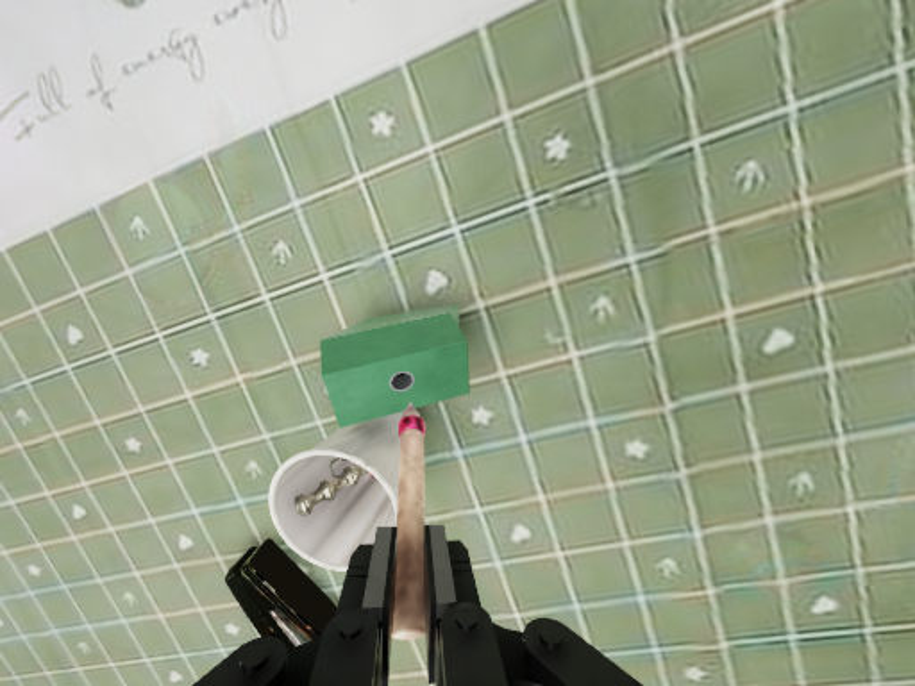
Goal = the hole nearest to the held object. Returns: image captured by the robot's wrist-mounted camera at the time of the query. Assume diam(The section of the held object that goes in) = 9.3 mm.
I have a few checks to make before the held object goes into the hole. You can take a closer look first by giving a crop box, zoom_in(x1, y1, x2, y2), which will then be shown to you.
zoom_in(350, 330, 530, 510)
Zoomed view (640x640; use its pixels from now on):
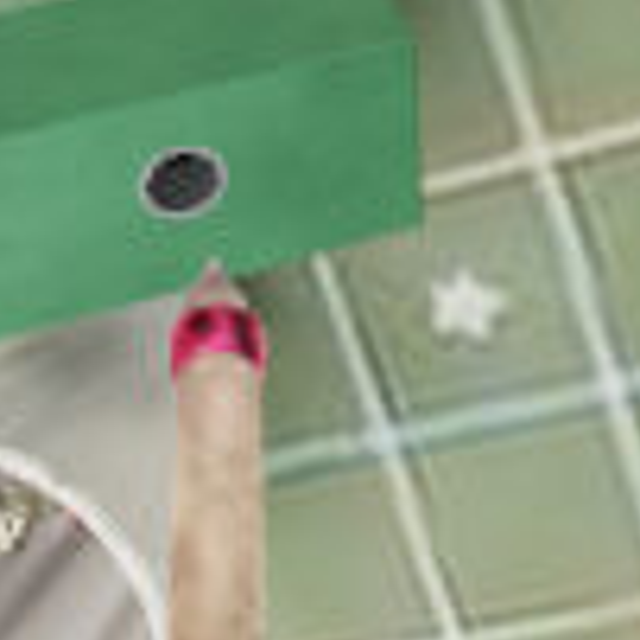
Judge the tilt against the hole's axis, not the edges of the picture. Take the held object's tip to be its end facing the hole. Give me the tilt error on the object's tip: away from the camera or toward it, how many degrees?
Toward the camera, 6°
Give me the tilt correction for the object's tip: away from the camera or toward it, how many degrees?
Away from the camera, 6°
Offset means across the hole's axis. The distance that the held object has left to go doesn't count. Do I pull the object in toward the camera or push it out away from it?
Pull it in toward the camera, 5.1 mm.
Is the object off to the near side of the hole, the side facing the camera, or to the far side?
far
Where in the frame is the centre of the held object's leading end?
(213, 259)
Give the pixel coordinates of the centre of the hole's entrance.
(183, 182)
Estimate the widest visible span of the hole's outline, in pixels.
75
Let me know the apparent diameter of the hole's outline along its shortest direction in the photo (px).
57
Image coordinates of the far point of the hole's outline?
(191, 209)
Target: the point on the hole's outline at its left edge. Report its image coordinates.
(147, 194)
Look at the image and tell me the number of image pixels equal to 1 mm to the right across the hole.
7.1
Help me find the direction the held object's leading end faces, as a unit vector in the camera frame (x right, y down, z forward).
[-0.09, -0.66, 0.74]
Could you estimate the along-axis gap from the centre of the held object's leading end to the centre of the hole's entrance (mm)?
11.4
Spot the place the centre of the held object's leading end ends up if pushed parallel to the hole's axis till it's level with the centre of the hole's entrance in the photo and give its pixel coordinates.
(196, 207)
